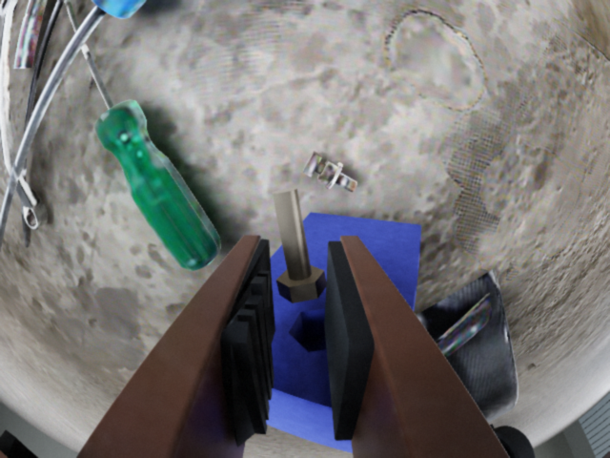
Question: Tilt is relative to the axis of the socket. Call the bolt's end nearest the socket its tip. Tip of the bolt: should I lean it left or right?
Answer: Left.
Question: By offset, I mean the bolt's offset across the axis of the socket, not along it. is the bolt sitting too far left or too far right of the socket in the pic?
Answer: too far left
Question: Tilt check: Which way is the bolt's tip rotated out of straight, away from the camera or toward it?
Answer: The tip is rotated 13° toward the camera.
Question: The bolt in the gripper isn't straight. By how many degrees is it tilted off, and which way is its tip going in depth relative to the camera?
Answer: 13°, tip toward the camera
